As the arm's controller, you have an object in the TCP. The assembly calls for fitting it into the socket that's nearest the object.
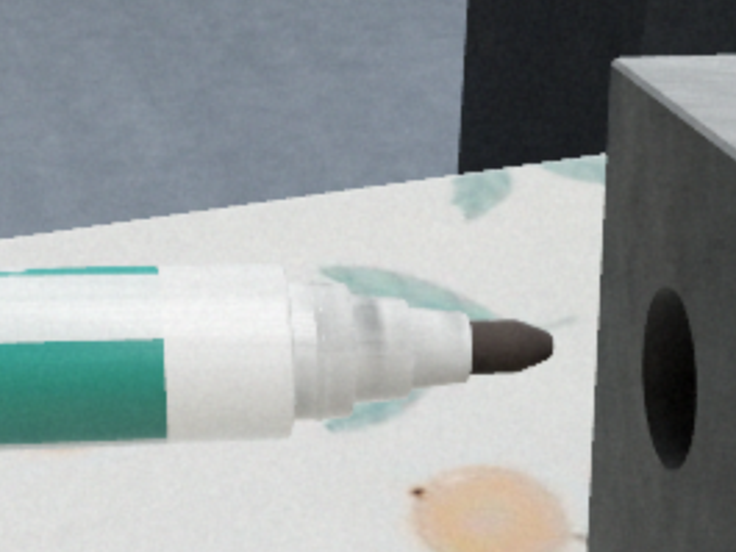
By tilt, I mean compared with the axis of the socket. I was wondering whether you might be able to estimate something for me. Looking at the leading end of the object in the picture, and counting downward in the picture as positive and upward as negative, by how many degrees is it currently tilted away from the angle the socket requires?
+2°
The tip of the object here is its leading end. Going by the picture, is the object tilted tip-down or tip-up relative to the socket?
tip-down
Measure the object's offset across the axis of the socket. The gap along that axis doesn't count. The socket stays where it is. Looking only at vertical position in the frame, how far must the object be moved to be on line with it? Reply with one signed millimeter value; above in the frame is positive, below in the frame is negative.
-3.9 mm
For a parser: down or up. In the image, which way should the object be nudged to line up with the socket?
down
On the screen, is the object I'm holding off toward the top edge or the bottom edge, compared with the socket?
top
